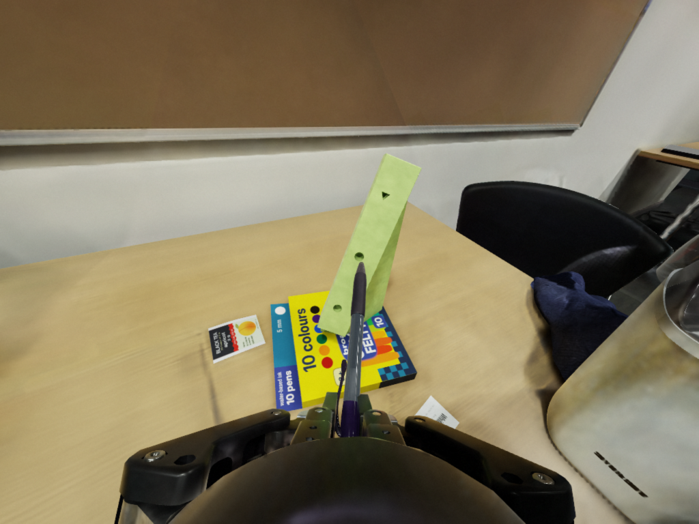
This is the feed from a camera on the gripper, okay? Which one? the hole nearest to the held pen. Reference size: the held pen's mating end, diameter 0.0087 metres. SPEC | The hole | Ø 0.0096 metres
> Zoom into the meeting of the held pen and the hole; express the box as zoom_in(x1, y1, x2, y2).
zoom_in(320, 210, 420, 310)
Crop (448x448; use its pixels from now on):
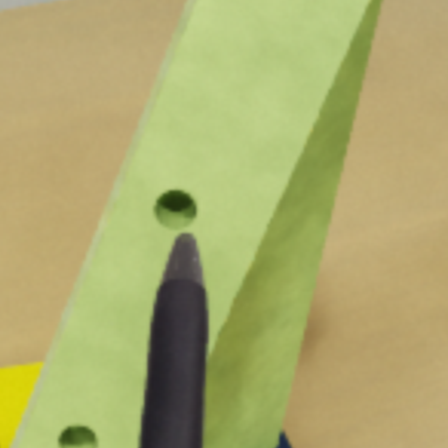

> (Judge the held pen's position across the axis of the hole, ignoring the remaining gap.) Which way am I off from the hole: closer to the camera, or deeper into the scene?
Closer to the camera.

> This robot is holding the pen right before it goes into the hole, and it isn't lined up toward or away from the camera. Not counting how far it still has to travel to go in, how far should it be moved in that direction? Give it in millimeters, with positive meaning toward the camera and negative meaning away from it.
-6 mm

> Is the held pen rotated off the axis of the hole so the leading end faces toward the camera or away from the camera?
Toward

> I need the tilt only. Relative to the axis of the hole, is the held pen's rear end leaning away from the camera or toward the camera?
Away

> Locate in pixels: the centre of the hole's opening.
(175, 209)

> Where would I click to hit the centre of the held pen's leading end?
(186, 237)

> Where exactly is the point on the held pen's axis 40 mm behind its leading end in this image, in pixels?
(172, 411)

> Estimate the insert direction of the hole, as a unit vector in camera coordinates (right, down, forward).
[0.05, -0.35, 0.94]

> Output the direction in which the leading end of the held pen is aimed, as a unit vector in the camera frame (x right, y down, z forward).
[0.09, -0.76, 0.64]

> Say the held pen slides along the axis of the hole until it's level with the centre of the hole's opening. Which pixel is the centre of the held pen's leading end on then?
(186, 186)

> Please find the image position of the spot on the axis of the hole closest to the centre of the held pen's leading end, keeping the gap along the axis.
(173, 263)

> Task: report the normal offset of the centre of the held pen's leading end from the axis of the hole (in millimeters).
6 mm

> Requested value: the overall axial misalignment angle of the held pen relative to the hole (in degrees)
29°
